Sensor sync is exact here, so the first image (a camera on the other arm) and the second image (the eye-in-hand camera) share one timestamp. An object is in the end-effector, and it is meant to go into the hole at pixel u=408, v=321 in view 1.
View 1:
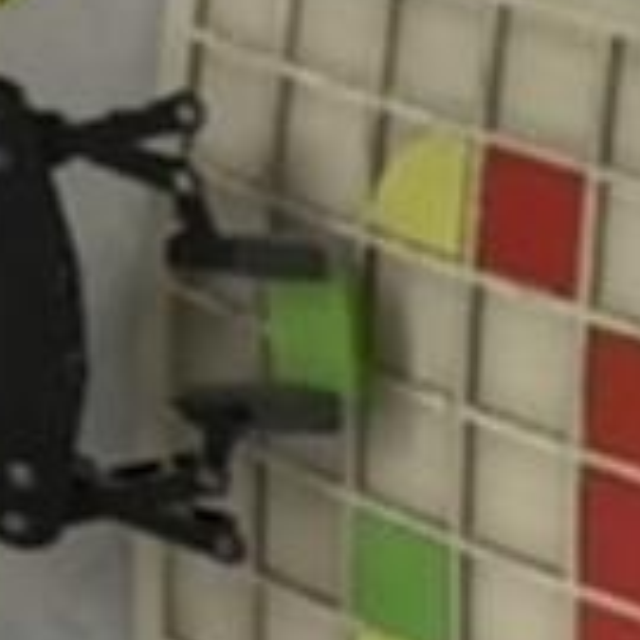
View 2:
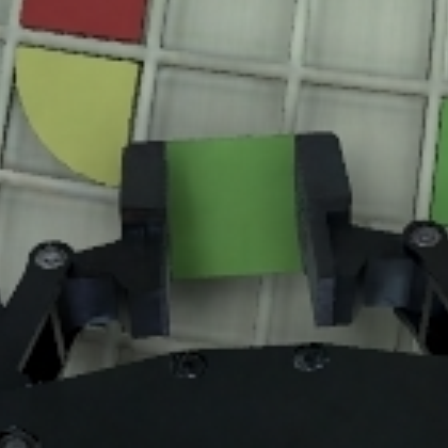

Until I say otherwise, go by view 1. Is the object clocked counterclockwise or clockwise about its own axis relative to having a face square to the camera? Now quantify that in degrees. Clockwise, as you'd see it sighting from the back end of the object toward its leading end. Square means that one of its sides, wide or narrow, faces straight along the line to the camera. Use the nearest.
Clockwise, 10 degrees
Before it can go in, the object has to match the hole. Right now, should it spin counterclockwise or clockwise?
clockwise
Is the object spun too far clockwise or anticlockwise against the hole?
anticlockwise
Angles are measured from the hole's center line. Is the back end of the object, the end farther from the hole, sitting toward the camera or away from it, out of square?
Away from it
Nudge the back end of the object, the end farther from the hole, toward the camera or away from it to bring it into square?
Toward the camera
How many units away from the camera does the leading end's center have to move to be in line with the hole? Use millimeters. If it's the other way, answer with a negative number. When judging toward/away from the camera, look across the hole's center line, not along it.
-14
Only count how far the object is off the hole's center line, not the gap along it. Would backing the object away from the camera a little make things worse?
Yes
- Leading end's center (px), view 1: (321, 329)
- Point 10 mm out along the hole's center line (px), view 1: (378, 323)
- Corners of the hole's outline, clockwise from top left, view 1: (365, 241), (461, 278), (454, 402), (358, 363)
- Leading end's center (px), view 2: (231, 205)
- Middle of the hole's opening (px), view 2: (213, 135)
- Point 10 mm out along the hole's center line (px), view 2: (213, 132)
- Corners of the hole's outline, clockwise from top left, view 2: (157, 61), (287, 78), (271, 209), (138, 191)
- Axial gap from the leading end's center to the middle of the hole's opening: 13 mm
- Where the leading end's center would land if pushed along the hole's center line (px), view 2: (231, 204)
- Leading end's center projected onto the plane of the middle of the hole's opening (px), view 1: (360, 326)
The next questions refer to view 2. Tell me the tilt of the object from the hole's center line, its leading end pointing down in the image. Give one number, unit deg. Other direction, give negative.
-5
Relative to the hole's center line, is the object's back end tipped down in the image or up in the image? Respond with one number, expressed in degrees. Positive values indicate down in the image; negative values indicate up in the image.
5
